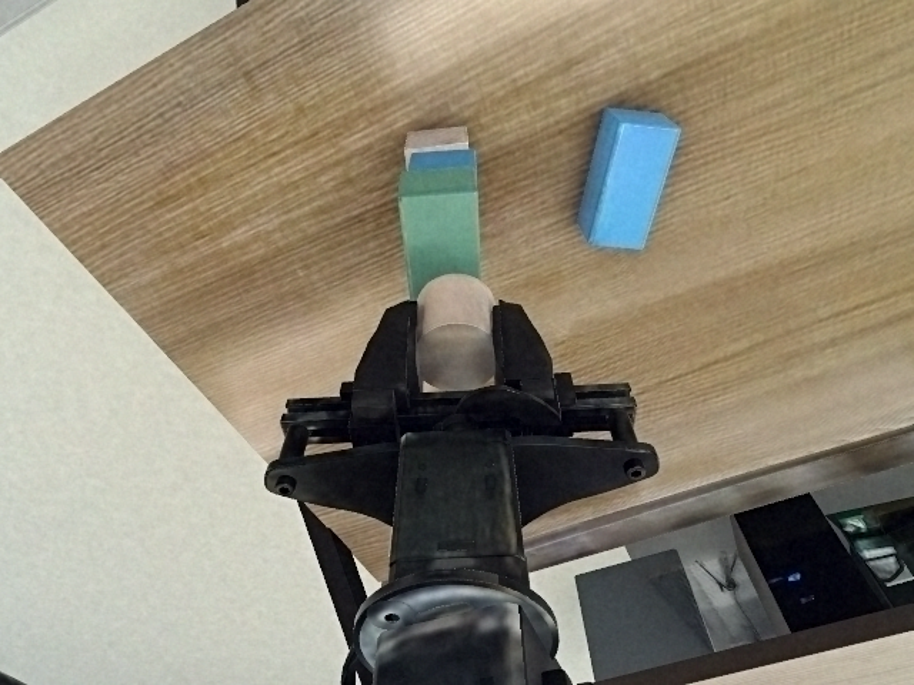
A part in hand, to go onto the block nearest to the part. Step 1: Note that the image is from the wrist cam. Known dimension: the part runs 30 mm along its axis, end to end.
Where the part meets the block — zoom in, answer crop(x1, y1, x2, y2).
crop(330, 90, 620, 380)
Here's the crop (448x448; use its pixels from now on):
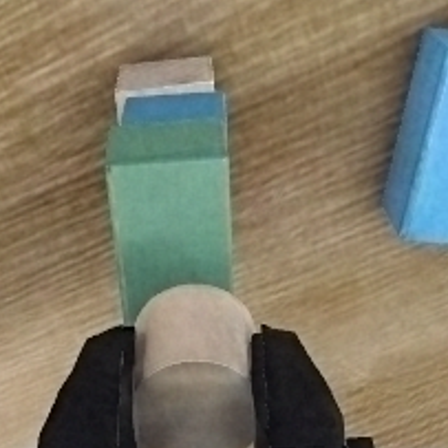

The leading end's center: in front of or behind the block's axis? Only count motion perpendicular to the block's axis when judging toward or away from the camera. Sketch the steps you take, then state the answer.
Leading end at (194, 335), block at (175, 275)
Gap along the axis ≈ 27.9 mm
Pushed straight on, it lands at (193, 280)
Its miss has a component of 5.0 px away from the viewer
Scale that way ≈ 3.45 px/mm
Offset = 5.0 / 3.45 = 1.4 mm
Answer: Behind

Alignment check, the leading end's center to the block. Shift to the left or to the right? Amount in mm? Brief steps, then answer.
Leading end at (194, 335), block at (175, 275)
Gap along the axis ≈ 27.9 mm
Pushed straight on, it lands at (193, 280)
Its miss has a component of 18.1 px to the right
Scale that way ≈ 3.86 px/mm
Offset = 18.1 / 3.86 = 4.7 mm
Answer: 4.7 mm left

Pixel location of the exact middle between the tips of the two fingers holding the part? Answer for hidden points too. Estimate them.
(195, 369)

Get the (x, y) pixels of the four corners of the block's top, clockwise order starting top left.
(104, 164), (229, 156), (237, 371), (129, 377)

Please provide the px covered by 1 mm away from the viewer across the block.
3.5

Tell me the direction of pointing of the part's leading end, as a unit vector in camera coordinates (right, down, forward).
[-0.01, -0.61, 0.79]

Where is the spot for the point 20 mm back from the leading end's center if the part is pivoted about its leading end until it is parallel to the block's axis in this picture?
(195, 383)
